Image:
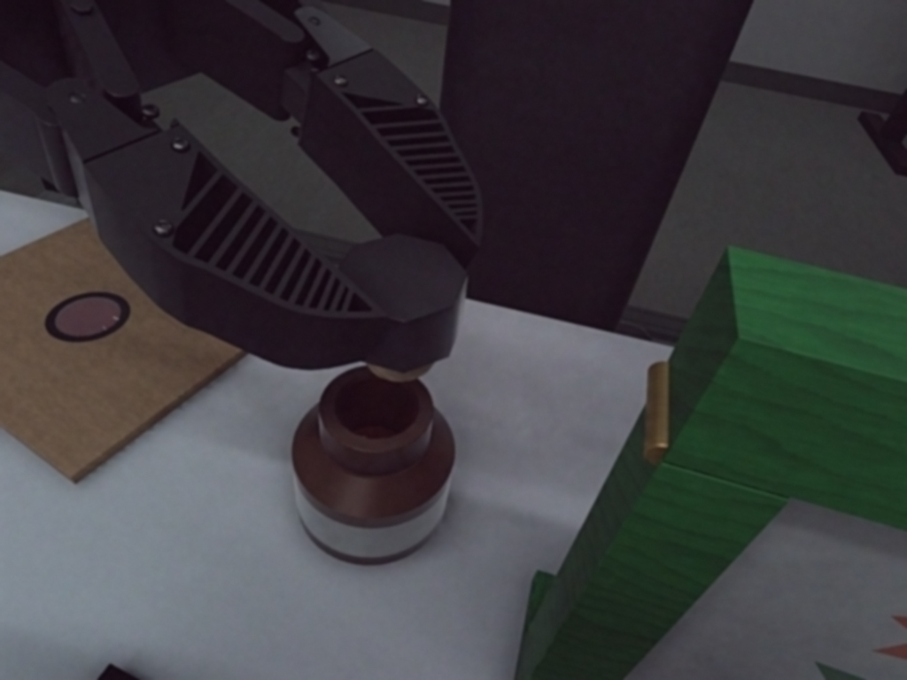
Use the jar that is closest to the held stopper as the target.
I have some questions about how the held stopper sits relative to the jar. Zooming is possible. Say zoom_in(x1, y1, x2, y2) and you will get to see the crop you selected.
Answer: zoom_in(230, 250, 480, 500)
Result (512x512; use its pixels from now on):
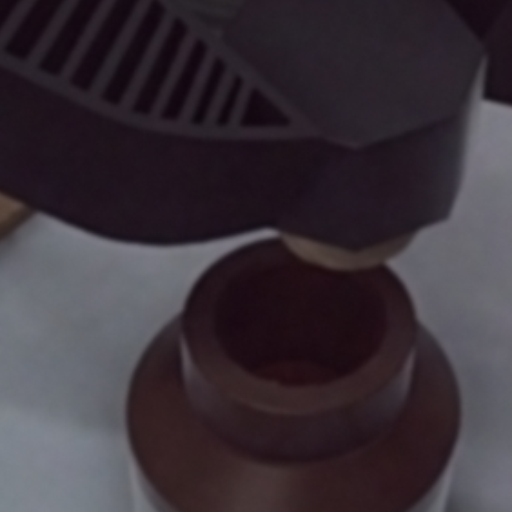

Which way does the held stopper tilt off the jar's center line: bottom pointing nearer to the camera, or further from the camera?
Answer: Further

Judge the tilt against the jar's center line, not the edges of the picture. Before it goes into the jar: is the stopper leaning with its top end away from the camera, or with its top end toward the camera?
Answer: toward

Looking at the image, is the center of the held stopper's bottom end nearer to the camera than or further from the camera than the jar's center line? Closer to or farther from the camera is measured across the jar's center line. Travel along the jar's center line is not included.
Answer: Nearer

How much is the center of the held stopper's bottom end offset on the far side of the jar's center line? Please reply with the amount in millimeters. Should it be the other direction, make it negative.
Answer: -0.8

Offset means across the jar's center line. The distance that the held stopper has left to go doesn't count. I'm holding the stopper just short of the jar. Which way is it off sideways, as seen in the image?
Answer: Right.

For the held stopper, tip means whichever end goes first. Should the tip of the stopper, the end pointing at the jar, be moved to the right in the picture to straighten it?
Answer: No

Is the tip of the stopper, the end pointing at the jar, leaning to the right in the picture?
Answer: Yes

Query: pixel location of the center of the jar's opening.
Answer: (300, 316)

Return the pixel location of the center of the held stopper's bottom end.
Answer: (348, 215)

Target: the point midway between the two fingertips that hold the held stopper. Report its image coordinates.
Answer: (391, 124)

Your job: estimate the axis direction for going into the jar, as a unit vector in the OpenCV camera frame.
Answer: [-0.12, 0.72, 0.68]

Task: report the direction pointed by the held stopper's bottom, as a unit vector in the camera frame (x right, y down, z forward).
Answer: [-0.07, 0.69, 0.72]

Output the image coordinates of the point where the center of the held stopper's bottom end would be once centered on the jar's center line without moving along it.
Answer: (306, 208)

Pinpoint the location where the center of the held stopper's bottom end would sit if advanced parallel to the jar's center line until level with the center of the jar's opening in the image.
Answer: (339, 323)

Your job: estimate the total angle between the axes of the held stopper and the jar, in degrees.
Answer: 4°

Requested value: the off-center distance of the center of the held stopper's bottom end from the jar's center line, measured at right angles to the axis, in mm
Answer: 5.7 mm
